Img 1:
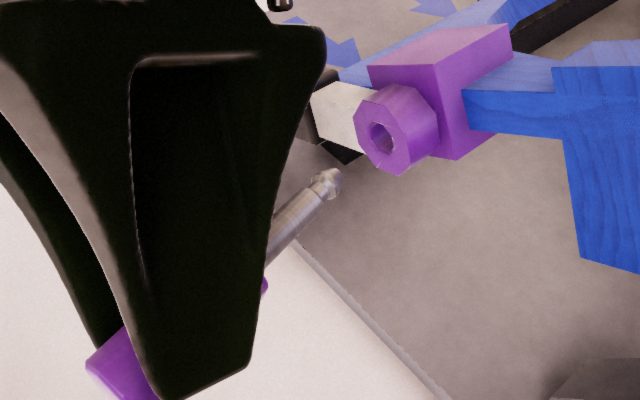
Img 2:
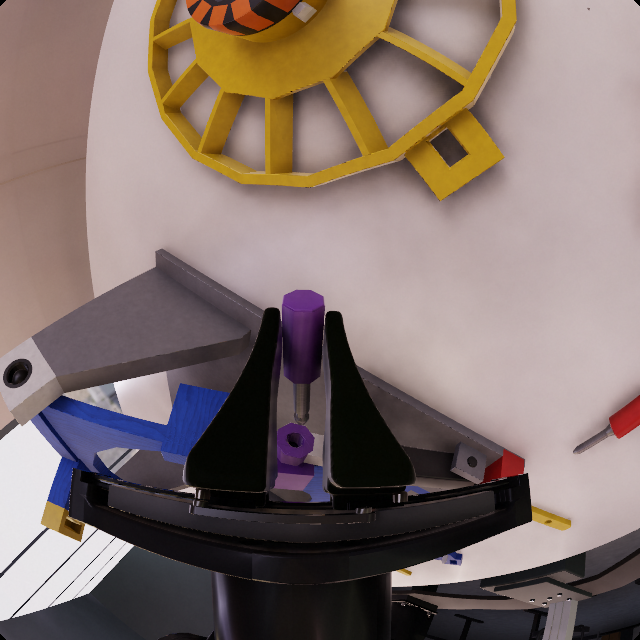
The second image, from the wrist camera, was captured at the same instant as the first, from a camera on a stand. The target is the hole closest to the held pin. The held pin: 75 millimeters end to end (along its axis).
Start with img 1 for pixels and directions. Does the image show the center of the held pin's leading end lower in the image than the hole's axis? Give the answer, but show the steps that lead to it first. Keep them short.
Leading end at (337, 173), hole at (380, 138)
Gap along the axis ≈ 17.0 mm
Pushed straight in, it lands at (382, 144)
Its miss has a component of 6.1 px toward the bottom of the picture
Scale that way ≈ 3.59 px/mm
Offset = 6.1 / 3.59 = 1.7 mm
Answer: yes
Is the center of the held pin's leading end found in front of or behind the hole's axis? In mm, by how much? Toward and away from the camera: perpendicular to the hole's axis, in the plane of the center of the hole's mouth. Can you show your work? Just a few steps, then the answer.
Img 1: leading end at (337, 173), hole at (380, 138)
Img 2: leading end at (301, 422), hole at (295, 440)
Let g be the gap along the axis, d the offset away from img 1's camera, and s the offset downward in img 1
s ≈ 1.7 mm
In img 1 it looks 14.6 mm out along the axis: 0.84 g + 0.54 d = 14.6
In img 2 it looks -0.8 mm across the axis (right is positive): 0.71 d - 0.71 s = -0.8
Solving: g = 17.0 mm, d = 0.6 mm
Answer: 0.6 mm behind
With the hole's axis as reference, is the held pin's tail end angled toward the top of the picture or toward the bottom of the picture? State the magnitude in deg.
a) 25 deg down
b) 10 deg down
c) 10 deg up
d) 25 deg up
b
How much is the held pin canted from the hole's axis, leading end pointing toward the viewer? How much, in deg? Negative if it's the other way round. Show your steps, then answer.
If it were straight, the held pin would be seen about 63° from end-on
It's seen about 55° from end-on
Its tail end leans 63 - 55 = 8° toward the viewer, so its leading end points away from the viewer
Answer: -8
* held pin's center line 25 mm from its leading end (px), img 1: (277, 232)
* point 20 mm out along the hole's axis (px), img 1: (325, 173)
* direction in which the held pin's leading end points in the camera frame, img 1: [0.60, -0.60, 0.53]
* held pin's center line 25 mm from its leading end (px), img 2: (301, 391)
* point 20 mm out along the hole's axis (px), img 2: (303, 422)
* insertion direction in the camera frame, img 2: [-0.26, 0.76, 0.60]
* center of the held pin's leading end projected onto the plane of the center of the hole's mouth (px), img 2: (295, 437)
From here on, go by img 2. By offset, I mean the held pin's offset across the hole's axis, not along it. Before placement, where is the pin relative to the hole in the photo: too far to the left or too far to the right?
It's too far to the left.
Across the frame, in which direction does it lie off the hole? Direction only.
left
